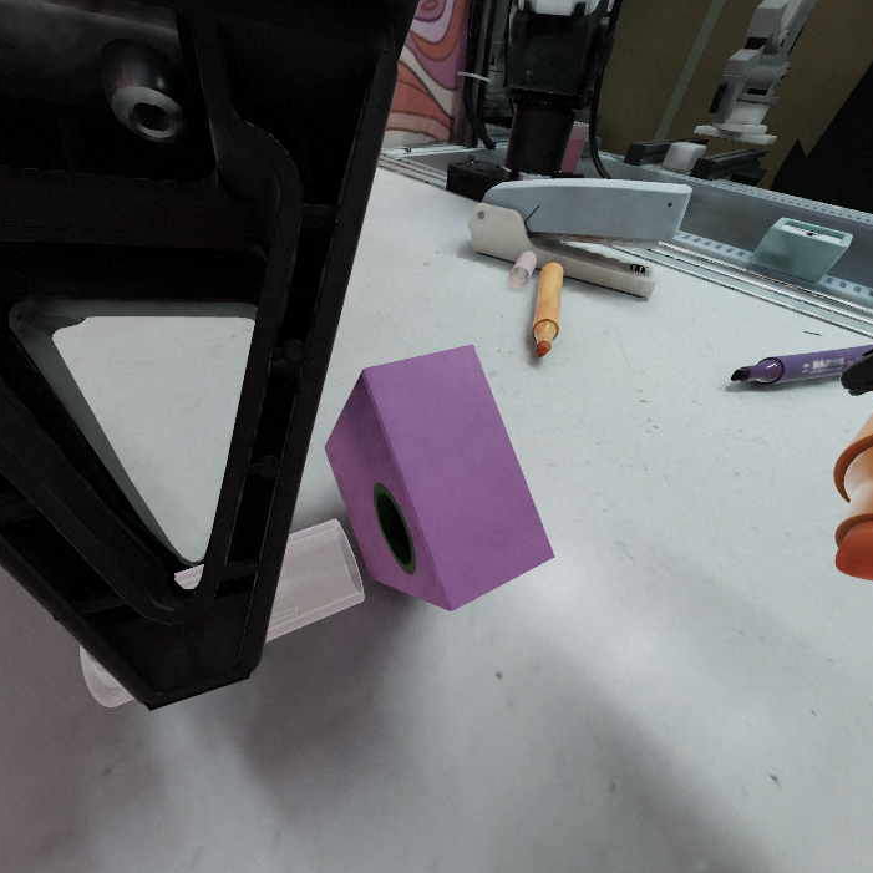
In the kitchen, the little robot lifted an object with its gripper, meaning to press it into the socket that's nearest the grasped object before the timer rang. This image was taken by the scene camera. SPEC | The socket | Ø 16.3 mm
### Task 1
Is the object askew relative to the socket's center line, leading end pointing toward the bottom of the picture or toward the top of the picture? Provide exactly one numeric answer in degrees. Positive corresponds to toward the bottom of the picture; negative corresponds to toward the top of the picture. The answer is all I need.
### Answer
1
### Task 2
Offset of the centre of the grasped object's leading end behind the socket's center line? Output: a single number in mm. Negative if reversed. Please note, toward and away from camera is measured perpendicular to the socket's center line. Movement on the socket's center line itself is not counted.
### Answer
-9
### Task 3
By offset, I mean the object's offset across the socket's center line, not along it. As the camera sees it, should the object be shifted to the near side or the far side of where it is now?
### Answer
the far side
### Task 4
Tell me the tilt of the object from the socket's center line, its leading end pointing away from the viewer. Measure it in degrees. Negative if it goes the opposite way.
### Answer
-1
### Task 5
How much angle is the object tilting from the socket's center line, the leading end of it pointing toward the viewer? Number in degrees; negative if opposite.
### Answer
1
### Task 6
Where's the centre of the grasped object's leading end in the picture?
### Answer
[348, 559]
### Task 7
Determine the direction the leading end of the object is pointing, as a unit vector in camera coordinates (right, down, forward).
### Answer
[0.89, -0.28, 0.35]
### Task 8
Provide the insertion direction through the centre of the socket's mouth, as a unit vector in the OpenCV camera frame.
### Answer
[0.88, -0.30, 0.37]
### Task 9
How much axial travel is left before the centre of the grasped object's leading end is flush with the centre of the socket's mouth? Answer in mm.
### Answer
12 mm
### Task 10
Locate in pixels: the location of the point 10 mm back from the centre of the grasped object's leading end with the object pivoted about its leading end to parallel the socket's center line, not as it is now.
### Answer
[292, 582]
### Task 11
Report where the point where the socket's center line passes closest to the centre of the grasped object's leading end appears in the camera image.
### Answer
[338, 550]
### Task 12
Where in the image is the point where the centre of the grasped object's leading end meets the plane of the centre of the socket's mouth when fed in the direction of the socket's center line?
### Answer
[408, 534]
